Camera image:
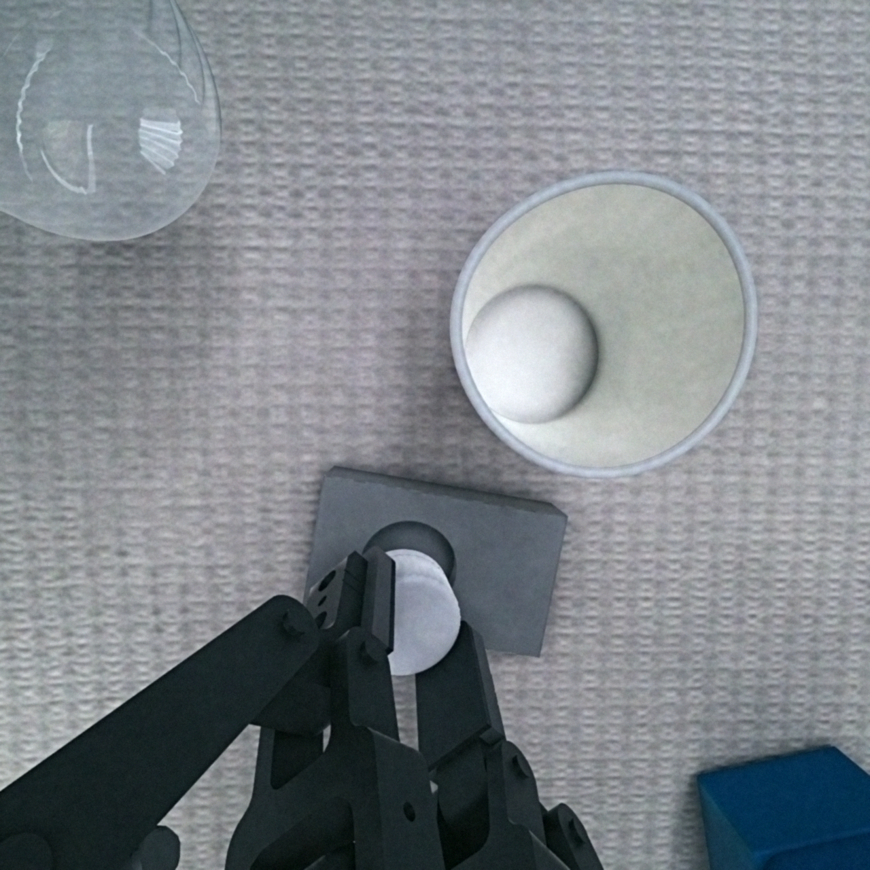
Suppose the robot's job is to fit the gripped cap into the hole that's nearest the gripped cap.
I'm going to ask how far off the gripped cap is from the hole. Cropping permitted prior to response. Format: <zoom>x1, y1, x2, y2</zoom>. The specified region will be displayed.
<zoom>320, 470, 510, 660</zoom>
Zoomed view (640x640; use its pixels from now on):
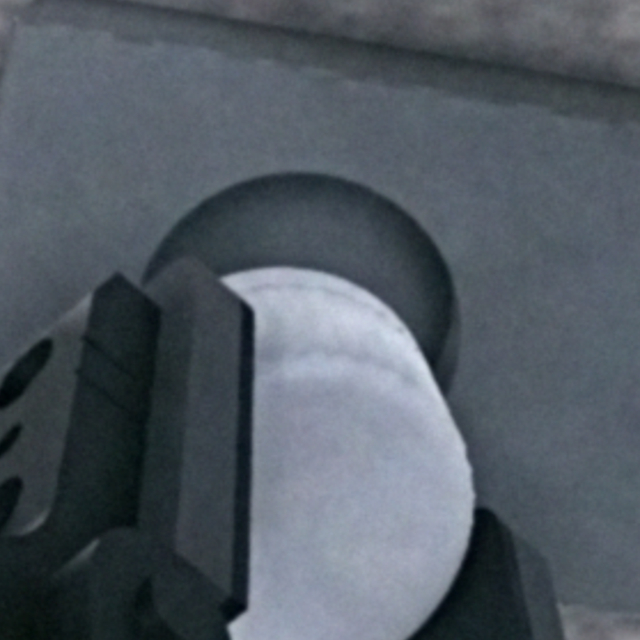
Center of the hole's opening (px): (296, 333)
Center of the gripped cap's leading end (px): (266, 426)
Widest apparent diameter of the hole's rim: 330 px
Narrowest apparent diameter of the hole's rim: 318 px
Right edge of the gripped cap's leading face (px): (431, 417)
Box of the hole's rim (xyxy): [132, 173, 460, 492]
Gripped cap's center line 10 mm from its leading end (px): (283, 482)
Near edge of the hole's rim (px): (306, 172)
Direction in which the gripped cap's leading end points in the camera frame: [-0.22, -0.18, 0.96]
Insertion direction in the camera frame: [-0.04, -0.08, 1.00]
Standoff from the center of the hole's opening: 19.4 mm
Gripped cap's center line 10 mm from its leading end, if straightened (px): (262, 472)
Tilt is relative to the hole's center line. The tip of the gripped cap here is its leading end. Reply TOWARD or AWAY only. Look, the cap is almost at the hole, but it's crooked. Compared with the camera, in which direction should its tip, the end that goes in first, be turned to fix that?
AWAY
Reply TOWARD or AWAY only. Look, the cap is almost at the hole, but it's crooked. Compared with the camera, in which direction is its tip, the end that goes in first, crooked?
TOWARD
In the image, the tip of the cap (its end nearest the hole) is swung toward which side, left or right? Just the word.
left
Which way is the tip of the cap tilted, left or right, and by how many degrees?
Left, 10.6 degrees
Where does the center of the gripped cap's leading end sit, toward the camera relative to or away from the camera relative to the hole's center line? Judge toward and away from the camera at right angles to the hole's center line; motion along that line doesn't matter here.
Away
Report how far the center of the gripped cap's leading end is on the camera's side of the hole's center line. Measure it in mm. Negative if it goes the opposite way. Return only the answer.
-2.1
